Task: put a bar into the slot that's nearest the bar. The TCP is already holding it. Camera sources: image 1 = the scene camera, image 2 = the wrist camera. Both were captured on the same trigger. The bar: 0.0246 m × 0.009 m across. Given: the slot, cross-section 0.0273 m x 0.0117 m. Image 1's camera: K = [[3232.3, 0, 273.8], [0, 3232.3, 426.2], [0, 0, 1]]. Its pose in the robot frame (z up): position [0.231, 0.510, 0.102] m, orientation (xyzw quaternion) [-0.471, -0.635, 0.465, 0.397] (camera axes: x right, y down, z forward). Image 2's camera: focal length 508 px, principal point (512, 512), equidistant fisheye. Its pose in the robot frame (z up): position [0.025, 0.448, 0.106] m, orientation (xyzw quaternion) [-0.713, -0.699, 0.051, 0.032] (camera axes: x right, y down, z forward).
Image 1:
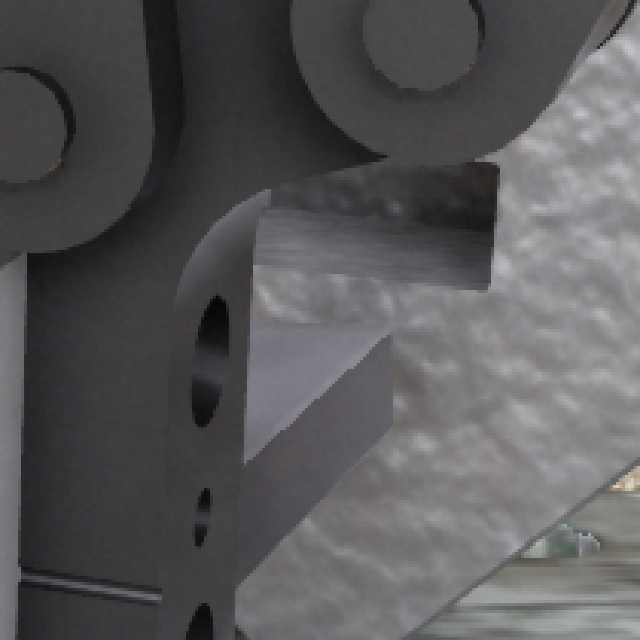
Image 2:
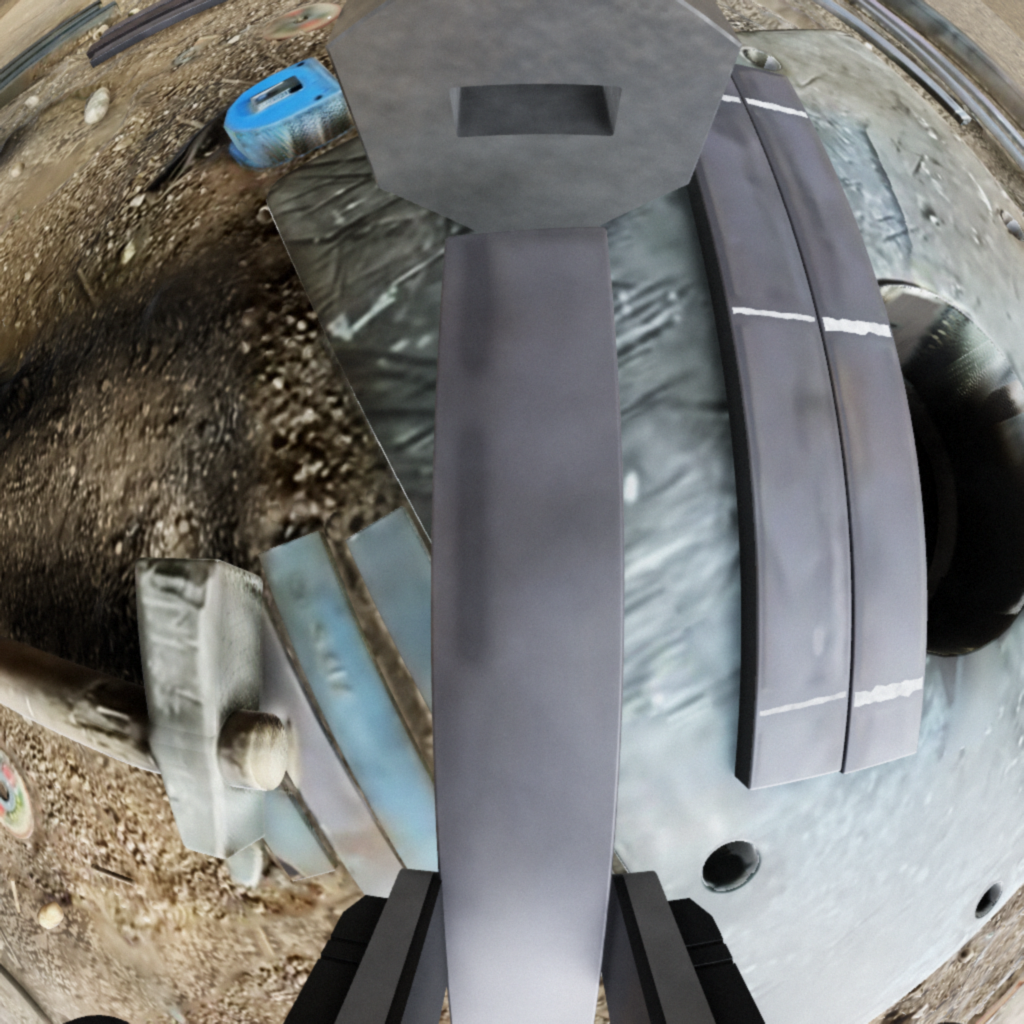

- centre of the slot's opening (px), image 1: (345, 211)
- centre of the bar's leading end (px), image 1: (251, 372)
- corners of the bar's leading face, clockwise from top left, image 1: (109, 316), (393, 322), (396, 428), (114, 420)
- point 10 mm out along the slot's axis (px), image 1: (319, 230)
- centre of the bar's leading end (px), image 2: (527, 244)
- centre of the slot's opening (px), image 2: (535, 110)
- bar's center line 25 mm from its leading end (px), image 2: (528, 388)
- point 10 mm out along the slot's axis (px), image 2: (538, 146)
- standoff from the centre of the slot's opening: 23 mm
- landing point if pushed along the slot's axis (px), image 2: (523, 151)
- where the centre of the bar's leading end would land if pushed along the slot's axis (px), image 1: (313, 318)
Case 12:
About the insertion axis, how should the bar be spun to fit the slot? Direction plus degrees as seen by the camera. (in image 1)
CW 6°
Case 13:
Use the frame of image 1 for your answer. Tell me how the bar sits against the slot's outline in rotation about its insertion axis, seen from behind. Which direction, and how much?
Counterclockwise, 6 degrees
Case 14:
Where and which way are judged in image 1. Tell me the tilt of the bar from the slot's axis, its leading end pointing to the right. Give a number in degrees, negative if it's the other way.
1
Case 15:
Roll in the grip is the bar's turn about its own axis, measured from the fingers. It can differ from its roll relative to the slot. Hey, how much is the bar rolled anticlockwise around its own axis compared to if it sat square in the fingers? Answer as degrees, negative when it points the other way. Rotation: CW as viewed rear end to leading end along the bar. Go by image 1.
6
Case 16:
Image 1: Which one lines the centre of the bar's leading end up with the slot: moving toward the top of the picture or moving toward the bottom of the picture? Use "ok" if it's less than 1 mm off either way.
up
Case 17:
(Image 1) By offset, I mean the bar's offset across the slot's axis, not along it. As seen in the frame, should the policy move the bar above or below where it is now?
Above
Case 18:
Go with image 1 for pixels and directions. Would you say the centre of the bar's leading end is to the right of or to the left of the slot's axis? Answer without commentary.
left
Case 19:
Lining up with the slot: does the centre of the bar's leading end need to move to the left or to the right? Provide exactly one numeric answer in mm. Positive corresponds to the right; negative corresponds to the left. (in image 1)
3
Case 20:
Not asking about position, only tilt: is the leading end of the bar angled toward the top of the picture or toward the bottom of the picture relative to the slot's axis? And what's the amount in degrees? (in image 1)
0°
